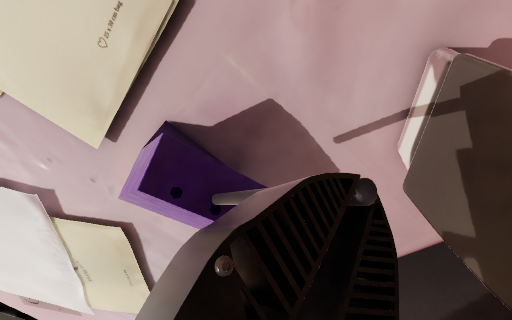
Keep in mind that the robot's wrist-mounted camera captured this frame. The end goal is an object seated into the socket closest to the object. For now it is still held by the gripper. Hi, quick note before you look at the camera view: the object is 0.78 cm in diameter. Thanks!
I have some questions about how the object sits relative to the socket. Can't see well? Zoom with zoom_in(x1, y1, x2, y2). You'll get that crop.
zoom_in(170, 160, 270, 260)
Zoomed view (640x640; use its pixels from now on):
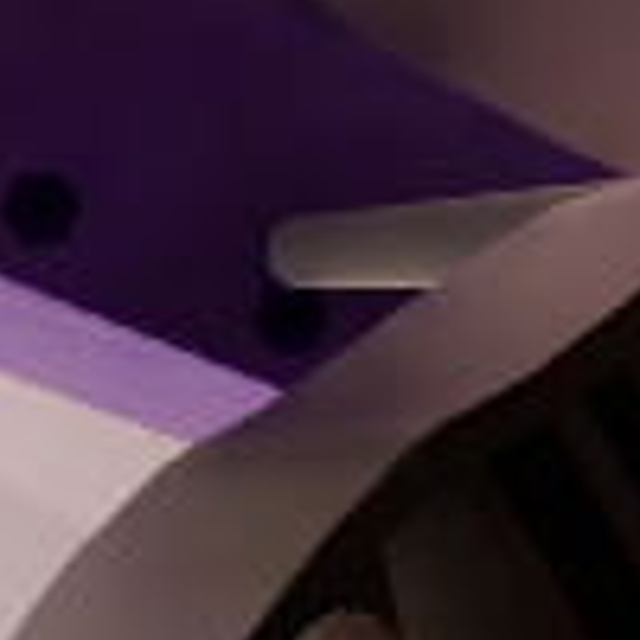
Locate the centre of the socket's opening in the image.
[291, 315]
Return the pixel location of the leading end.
[299, 251]
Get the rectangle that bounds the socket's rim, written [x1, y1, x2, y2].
[256, 275, 327, 356]
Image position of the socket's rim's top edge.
[286, 275]
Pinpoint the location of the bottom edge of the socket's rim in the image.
[297, 356]
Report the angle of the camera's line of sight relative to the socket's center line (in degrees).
29°
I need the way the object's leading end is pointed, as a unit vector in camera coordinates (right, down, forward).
[-0.42, 0.14, 0.90]
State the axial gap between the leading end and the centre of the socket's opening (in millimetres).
12.8 mm
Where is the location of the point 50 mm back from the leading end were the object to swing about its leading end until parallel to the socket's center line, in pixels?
[570, 200]
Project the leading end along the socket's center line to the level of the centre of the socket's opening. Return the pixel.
[246, 262]
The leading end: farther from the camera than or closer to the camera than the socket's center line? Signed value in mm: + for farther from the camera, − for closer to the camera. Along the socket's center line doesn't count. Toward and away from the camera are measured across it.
-5.0
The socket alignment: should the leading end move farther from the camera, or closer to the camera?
Farther
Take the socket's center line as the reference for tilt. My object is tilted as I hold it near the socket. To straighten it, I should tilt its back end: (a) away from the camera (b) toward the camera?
a
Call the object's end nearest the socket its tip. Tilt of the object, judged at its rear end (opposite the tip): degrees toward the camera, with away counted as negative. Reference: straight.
12°
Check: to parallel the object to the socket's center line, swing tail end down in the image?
No
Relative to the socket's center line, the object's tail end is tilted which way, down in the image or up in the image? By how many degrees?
Down, 3°
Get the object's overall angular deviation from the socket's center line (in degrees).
13°
